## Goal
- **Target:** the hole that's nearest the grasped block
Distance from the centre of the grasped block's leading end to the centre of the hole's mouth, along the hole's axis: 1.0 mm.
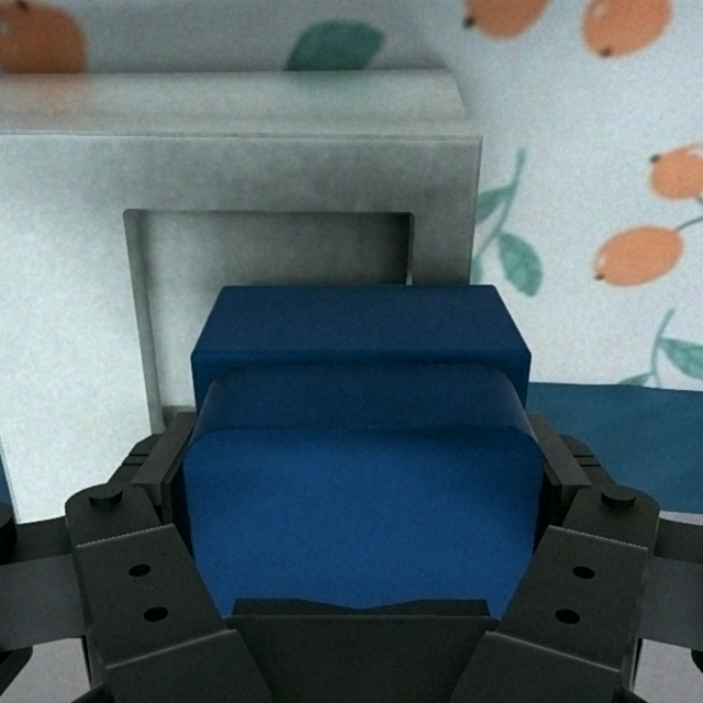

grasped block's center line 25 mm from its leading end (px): (359, 460)
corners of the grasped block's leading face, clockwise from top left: (220, 283), (496, 282), (476, 505), (239, 507)

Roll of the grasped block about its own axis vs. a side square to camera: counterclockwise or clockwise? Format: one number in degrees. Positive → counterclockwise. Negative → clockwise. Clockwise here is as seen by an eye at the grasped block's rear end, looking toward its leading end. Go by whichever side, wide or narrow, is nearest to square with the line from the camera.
-1.5

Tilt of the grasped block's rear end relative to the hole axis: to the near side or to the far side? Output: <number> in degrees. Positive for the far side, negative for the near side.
-1.1

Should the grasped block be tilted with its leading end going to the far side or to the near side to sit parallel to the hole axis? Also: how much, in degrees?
1.1° to the near side
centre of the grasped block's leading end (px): (358, 403)
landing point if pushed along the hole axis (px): (358, 401)
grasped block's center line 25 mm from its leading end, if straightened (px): (360, 462)

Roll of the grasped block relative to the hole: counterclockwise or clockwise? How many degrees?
1.0° counterclockwise
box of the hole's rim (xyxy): [121, 208, 415, 455]
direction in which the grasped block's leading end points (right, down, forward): [-0.01, -0.43, 0.90]

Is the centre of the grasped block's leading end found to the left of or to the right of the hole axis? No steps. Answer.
right
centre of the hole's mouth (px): (274, 342)

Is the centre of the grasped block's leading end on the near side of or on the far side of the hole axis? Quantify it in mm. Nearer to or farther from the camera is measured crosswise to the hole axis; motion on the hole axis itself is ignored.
14.4 mm to the far side

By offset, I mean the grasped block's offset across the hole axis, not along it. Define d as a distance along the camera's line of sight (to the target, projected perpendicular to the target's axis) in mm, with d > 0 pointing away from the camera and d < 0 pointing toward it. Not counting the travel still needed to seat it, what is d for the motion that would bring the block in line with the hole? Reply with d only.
-14.4
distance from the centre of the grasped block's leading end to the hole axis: 25.9 mm
